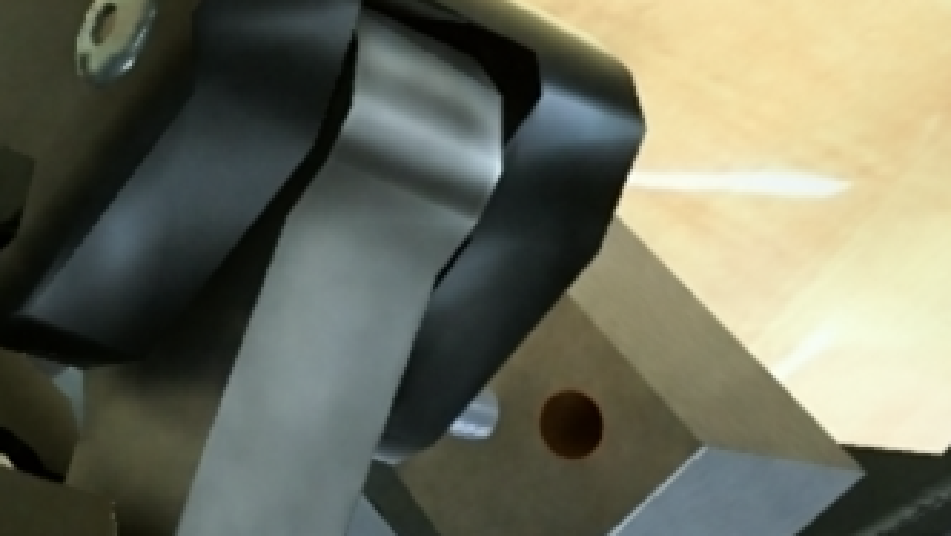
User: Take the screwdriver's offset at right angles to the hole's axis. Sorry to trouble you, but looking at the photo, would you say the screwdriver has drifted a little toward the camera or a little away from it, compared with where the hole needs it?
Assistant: away
